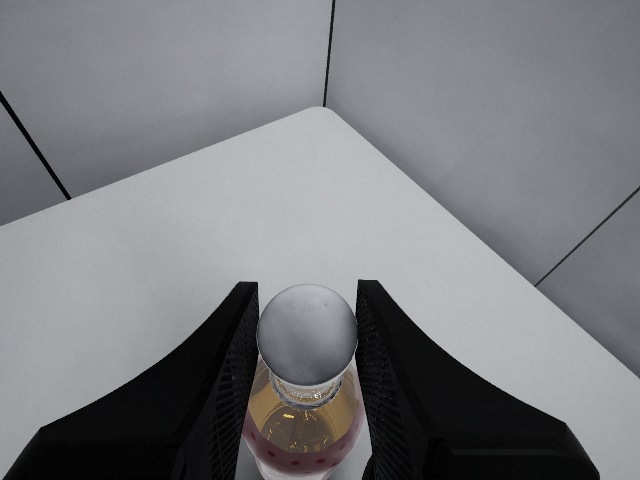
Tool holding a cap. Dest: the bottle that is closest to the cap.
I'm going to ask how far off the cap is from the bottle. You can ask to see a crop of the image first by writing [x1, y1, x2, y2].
[230, 290, 410, 470]
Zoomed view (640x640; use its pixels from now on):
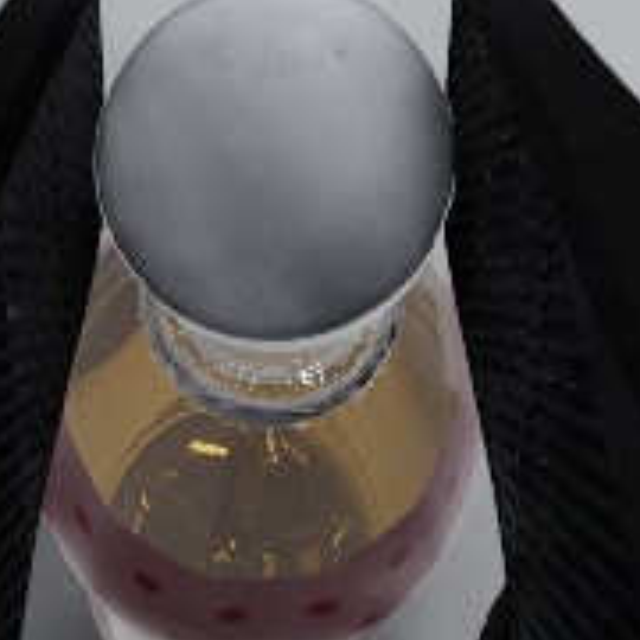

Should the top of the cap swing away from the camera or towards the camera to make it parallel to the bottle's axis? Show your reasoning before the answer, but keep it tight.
If it were straight, the cap would be seen about 22° from end-on
It's seen about 11° from end-on
Its top leans 22 - 11 = 11° towards the camera, so its bottom points away from the camera
So: Away

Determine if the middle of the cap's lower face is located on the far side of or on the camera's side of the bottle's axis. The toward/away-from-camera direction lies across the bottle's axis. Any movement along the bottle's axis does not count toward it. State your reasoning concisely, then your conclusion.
Bottom at [279, 175], bottle at [279, 239]
Gap along the axis ≈ 25.2 mm
Pushed straight on, it lands at [268, 266]
Its miss has a component of 28.1 px towards the camera
Scale that way ≈ 9.34 px/mm
Offset = 28.1 / 9.34 = 3.0 mm
So: Camera's side

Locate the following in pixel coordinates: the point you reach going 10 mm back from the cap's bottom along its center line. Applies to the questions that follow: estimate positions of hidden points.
[276, 152]
